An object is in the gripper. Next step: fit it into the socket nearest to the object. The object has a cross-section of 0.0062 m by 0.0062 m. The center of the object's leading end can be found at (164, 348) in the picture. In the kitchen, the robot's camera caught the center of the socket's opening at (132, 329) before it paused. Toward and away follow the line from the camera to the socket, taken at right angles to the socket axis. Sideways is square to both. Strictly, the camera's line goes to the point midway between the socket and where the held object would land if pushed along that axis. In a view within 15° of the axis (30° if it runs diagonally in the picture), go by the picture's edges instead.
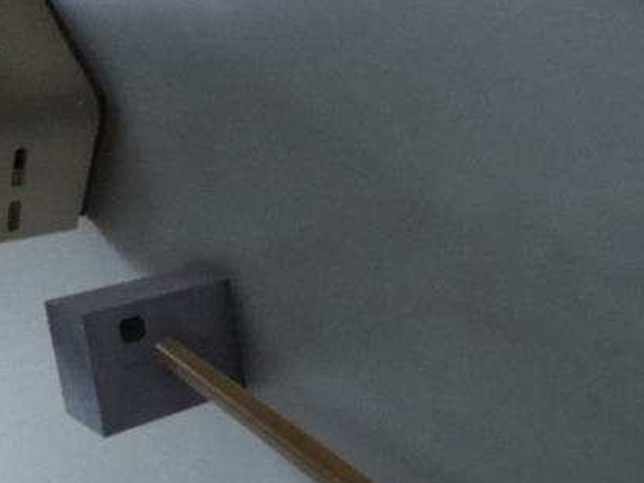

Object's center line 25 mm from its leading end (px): (196, 372)
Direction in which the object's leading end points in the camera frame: [-0.56, -0.18, 0.81]
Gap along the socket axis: 12.5 mm
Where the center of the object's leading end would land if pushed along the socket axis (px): (147, 342)
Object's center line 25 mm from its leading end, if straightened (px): (204, 363)

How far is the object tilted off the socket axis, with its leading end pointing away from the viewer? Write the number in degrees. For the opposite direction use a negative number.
2

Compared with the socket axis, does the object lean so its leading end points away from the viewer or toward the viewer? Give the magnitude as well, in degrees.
2° away

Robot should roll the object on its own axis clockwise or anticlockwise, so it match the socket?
clockwise

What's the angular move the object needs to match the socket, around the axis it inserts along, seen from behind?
8 degrees clockwise

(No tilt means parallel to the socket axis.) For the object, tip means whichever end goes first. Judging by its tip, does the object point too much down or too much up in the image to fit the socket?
up

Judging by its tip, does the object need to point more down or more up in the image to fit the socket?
down

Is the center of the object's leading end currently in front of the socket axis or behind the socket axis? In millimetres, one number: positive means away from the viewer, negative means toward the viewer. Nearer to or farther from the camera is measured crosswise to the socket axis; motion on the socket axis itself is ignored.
6.1
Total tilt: 7°
